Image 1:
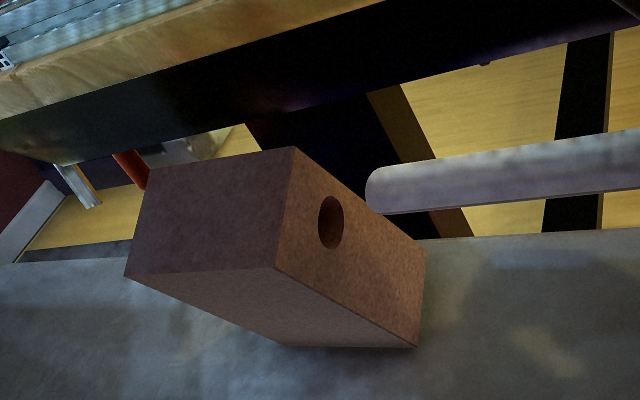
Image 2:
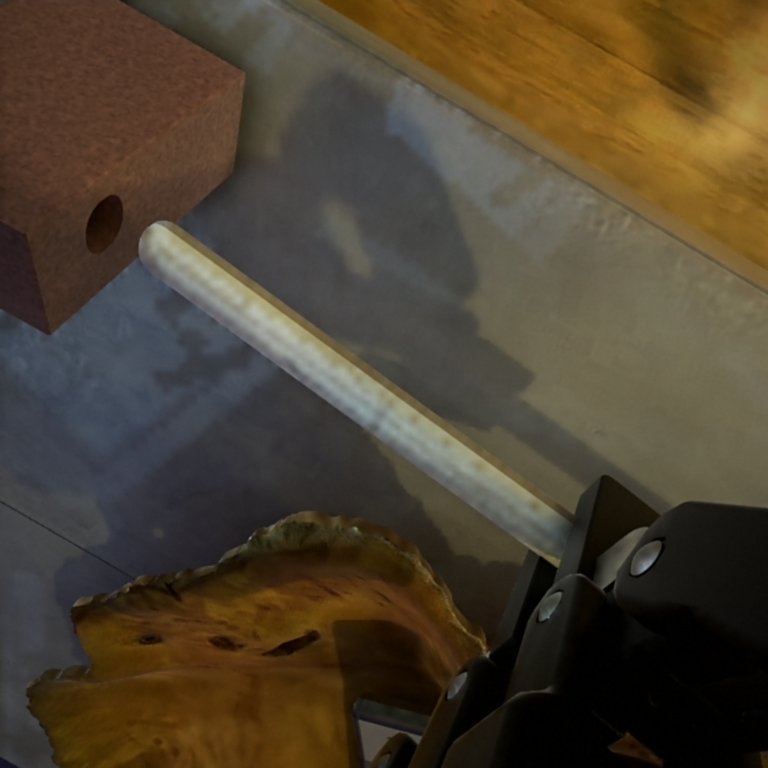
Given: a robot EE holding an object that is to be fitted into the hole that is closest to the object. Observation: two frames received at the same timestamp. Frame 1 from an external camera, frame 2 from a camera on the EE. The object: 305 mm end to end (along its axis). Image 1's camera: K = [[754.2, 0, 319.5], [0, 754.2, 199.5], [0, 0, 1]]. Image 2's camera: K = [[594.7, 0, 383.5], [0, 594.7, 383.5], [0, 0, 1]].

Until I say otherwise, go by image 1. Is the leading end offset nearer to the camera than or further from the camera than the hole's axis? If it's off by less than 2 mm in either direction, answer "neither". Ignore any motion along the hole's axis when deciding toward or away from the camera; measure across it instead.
neither
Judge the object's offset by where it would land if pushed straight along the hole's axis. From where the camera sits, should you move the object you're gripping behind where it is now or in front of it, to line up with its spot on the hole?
In front
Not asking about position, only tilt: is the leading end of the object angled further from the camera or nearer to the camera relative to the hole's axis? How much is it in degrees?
5.8 deg further
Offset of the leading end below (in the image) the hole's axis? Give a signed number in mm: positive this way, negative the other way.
-6.1
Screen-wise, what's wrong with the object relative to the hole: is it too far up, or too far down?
It's too far up on the screen.
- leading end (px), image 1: (370, 192)
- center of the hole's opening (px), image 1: (331, 222)
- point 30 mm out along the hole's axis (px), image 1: (447, 212)
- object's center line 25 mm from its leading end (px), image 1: (467, 180)
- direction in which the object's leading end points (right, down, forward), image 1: [-0.77, 0.10, 0.63]
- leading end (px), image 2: (146, 237)
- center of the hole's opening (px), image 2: (104, 225)
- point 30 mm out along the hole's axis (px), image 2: (236, 299)
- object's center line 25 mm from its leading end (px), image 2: (254, 313)
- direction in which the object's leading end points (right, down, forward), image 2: [-0.82, -0.58, 0.02]
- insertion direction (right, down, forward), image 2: [-0.87, -0.49, -0.01]
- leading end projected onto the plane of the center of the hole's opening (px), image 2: (95, 208)
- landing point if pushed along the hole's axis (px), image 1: (330, 197)
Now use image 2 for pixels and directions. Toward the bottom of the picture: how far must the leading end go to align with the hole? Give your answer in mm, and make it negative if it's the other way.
2.0
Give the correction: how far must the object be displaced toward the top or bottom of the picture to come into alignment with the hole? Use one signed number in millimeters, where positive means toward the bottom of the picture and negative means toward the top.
+2.0 mm
